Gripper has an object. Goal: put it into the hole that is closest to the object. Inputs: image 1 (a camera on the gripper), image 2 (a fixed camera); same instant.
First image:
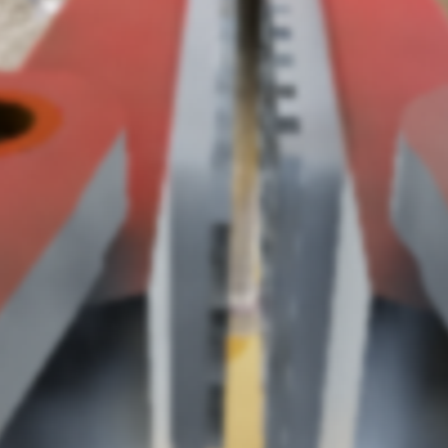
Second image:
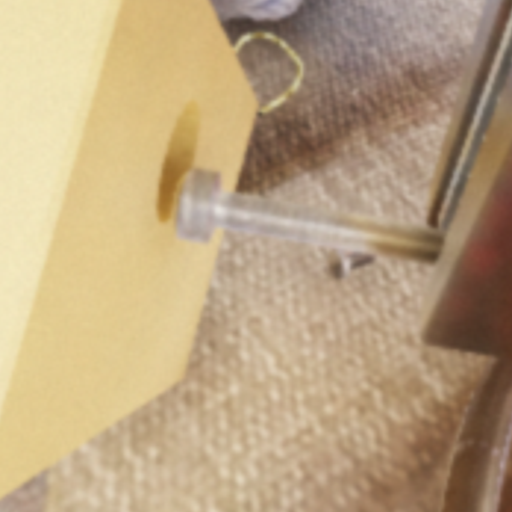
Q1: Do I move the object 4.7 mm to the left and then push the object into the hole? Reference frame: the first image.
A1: No. Swing the object's back end 6 degrees to the right, pivoting on its leading end. Then make that move, and guide it straight in.
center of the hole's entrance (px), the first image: (192,332)
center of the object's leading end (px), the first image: (238,325)
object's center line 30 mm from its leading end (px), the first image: (246,65)
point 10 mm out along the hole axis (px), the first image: (203,254)
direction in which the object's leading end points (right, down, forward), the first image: [-0.02, 0.86, 0.50]
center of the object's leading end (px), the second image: (177,201)
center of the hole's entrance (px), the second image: (179,161)
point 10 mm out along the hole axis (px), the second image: (273,186)
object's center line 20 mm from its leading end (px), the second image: (379,237)
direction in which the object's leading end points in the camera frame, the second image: [-0.98, -0.17, 0.06]
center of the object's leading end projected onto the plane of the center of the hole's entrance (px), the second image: (162,197)
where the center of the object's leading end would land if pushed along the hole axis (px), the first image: (236,336)
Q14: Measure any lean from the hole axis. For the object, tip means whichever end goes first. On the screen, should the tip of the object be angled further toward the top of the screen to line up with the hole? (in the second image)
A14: Yes
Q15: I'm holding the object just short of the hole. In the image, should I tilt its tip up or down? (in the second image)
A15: Up
